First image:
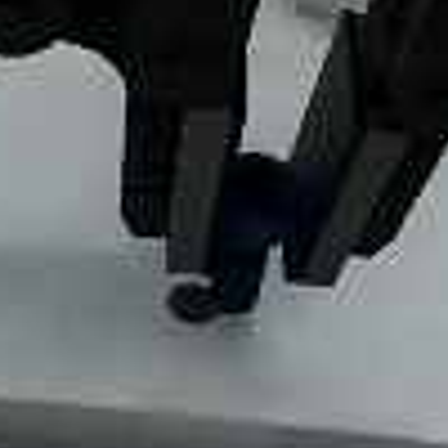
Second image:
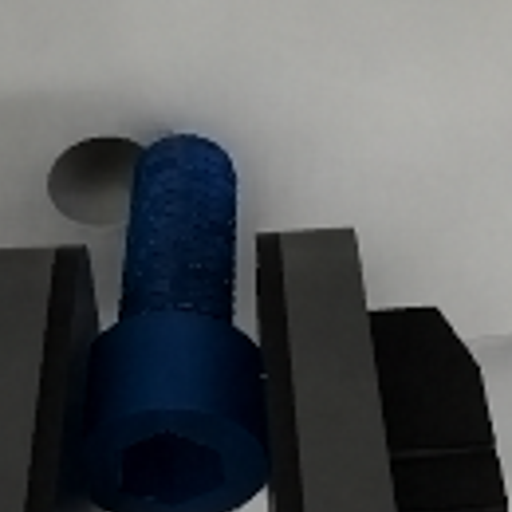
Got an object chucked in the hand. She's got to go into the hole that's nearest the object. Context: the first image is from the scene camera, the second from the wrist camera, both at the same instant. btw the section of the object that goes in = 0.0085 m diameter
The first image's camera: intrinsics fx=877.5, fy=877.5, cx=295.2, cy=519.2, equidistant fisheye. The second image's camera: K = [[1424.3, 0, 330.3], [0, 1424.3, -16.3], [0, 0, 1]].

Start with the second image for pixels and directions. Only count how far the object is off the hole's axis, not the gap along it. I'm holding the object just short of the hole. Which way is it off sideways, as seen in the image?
Right.
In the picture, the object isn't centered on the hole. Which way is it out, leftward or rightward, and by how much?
Rightward, 6 mm
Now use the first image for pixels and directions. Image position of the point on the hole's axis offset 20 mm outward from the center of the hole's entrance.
(221, 217)
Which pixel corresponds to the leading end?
(233, 296)
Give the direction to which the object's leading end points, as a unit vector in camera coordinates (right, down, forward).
[-0.18, 0.35, 0.92]
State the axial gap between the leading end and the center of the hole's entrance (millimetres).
1 mm
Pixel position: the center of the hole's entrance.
(193, 303)
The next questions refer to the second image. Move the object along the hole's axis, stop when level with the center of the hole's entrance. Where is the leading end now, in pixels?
(184, 162)
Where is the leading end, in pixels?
(185, 172)
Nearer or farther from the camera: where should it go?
farther
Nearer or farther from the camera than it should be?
nearer
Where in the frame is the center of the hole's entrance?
(105, 184)
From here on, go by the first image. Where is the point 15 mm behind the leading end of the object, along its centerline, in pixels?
(245, 241)
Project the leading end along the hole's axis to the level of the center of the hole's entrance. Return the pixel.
(231, 301)
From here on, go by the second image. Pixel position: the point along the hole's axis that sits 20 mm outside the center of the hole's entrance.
(114, 358)
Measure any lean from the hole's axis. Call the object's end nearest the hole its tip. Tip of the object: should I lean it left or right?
Left.
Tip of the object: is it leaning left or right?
Right.
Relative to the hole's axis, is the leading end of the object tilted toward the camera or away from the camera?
toward
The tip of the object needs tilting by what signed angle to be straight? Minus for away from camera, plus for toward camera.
-7°
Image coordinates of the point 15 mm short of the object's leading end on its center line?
(178, 317)
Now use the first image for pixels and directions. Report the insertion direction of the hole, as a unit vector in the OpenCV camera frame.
[-0.29, 0.46, 0.84]
